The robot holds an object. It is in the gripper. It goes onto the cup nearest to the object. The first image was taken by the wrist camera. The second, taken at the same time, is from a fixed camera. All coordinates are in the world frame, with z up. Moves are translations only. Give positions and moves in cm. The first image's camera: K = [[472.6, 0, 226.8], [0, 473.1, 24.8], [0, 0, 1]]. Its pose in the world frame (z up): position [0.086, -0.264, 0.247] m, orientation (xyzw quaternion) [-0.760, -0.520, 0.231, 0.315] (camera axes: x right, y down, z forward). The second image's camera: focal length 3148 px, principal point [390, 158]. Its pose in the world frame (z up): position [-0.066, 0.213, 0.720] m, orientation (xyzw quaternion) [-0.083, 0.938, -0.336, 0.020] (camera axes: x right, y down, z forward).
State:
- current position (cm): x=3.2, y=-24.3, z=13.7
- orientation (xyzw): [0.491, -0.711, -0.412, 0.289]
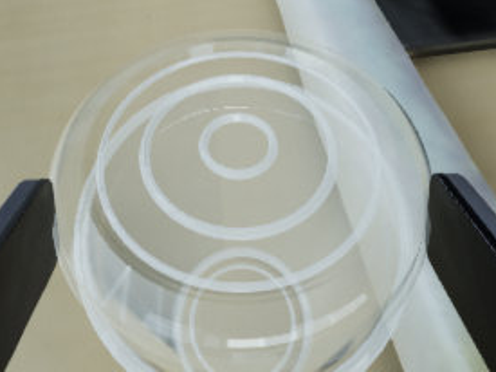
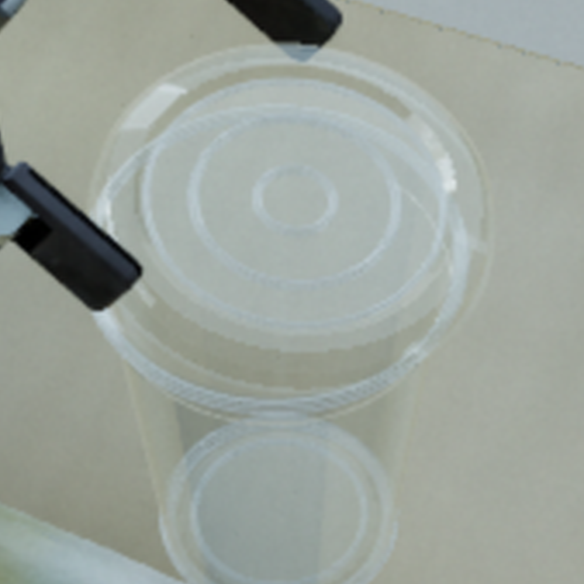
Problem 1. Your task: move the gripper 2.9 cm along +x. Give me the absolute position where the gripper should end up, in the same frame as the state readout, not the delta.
x=6.1, y=-24.3, z=13.7

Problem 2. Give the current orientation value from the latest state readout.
[0.491, -0.711, -0.412, 0.289]

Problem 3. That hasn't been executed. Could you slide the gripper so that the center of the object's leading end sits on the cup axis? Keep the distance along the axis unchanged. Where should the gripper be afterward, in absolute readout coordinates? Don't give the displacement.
x=3.6, y=-24.4, z=13.7
